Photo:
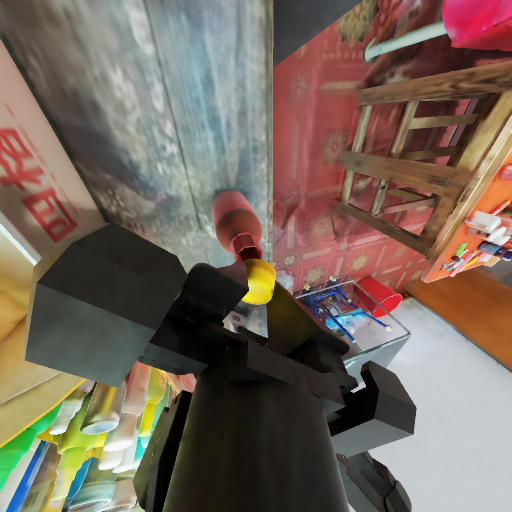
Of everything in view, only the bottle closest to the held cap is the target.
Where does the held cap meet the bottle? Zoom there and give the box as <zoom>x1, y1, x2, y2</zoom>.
<zoom>210, 210, 310, 310</zoom>
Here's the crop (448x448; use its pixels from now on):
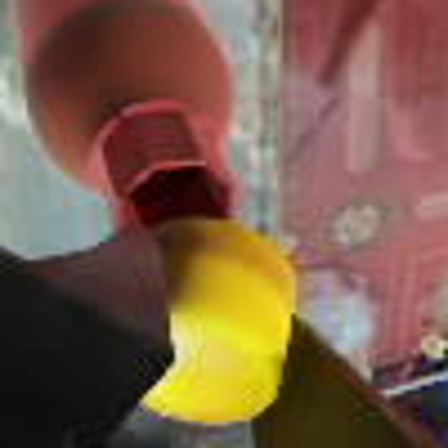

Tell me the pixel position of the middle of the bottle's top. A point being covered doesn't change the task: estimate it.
(176, 213)

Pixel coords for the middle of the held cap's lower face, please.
(213, 269)

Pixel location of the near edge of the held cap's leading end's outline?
(189, 211)

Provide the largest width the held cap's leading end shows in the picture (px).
162 px

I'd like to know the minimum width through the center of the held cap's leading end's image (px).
103 px

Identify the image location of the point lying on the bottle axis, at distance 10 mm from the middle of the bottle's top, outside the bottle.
(187, 240)

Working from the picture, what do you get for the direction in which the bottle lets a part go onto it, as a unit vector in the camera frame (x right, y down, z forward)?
[-0.25, -0.56, 0.79]

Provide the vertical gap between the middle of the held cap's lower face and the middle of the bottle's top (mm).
17.7 mm

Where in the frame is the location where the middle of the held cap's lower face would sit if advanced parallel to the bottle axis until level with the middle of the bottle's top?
(193, 220)

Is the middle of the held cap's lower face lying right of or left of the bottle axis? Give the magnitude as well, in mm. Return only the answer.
Right, 2.9 mm

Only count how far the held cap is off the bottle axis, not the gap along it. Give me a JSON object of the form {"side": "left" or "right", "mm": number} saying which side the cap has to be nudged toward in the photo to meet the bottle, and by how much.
{"side": "left", "mm": 2.9}

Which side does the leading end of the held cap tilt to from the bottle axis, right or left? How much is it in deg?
Right, 28°

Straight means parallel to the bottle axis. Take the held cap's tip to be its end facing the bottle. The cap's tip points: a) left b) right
b

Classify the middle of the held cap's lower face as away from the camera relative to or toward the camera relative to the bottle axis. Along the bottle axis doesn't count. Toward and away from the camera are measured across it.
Away

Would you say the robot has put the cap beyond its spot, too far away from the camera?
Yes

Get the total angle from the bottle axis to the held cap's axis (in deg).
28°
